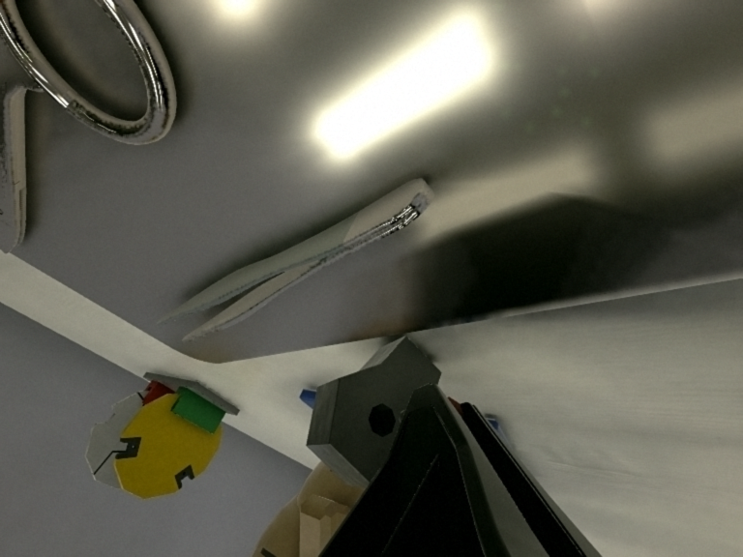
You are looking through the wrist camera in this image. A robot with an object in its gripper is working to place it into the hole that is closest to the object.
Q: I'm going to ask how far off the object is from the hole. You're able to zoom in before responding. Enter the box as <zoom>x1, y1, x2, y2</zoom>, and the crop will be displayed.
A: <zoom>340, 370, 440, 470</zoom>
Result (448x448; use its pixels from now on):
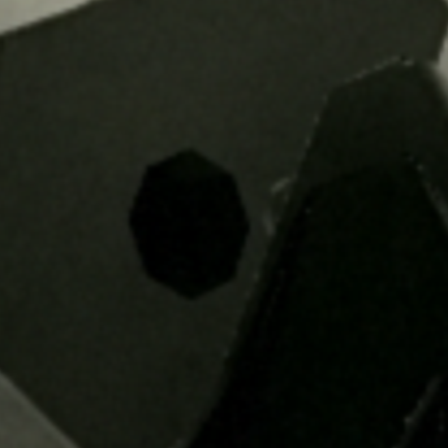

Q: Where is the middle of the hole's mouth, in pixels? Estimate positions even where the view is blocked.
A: (190, 222)

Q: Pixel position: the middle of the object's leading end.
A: (271, 216)

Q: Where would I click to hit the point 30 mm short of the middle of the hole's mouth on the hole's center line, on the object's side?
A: (372, 194)

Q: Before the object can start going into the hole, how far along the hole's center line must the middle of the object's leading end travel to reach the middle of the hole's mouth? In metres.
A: 0.0089 m

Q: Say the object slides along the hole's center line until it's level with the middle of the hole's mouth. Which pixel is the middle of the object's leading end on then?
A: (222, 223)

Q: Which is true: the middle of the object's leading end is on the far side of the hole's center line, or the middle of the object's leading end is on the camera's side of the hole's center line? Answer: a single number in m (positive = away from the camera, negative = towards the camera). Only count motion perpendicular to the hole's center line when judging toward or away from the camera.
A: 0.0036

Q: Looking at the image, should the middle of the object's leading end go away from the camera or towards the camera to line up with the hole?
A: towards

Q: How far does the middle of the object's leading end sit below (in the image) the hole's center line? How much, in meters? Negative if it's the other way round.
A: 0.0005
